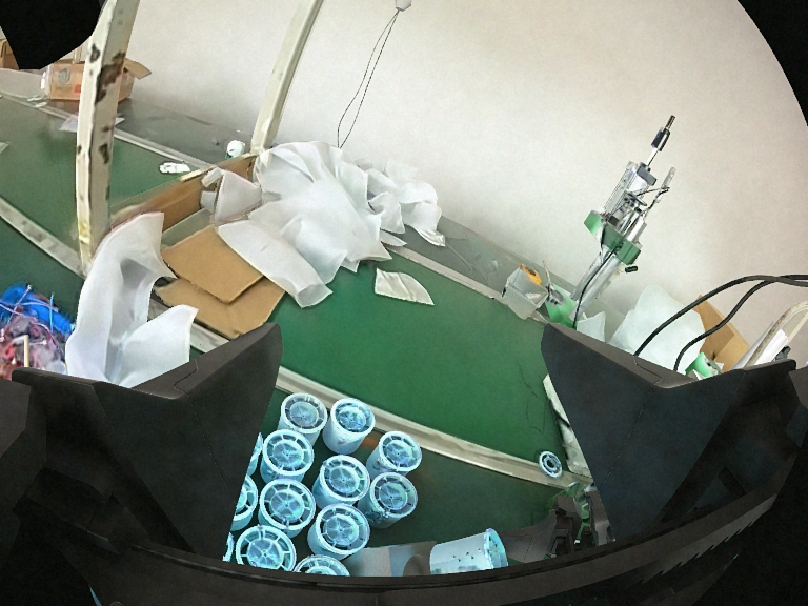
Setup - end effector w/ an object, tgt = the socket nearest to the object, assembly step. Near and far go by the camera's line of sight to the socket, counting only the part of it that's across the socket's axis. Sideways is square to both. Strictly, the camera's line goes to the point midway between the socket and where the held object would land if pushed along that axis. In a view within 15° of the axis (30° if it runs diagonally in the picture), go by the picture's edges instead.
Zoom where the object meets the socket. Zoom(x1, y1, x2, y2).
zoom(370, 446, 530, 606)
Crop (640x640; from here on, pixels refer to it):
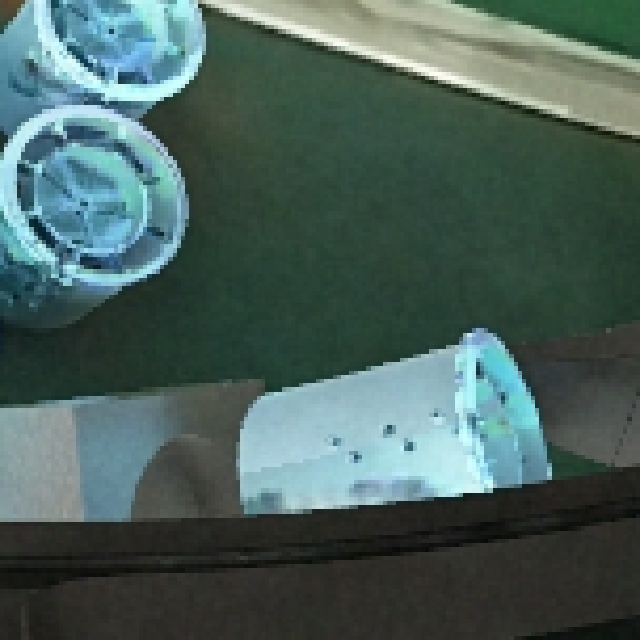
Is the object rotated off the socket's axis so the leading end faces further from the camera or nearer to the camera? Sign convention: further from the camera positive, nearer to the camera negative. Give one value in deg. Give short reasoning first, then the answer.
If it were straight, the object would be seen about 60° from end-on
It's seen about 66° from end-on
Its rear end leans 66 - 60 = 6° further from the camera, so its leading end points nearer to the camera
Final answer: -6
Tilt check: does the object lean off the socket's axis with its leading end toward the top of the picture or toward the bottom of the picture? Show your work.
Leading end at (289, 492)
50 mm back along its center line: (493, 445)
If it were straight, that would be at (490, 472)
The difference has a component of 27.2 px toward the top of the picture
At about 4.22 px/mm, that's 27.2 / 4.22 = 6.4 mm
Its rear end leans asin(6.4 / 50) = 7° that way, so its leading end points toward the bottom of the picture
Final answer: Down
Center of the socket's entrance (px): (194, 537)
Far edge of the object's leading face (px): (333, 491)
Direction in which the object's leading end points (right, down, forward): [-0.85, 0.45, 0.27]
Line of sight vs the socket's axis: 56°
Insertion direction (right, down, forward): [-0.81, 0.41, 0.42]
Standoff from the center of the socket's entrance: 24.9 mm
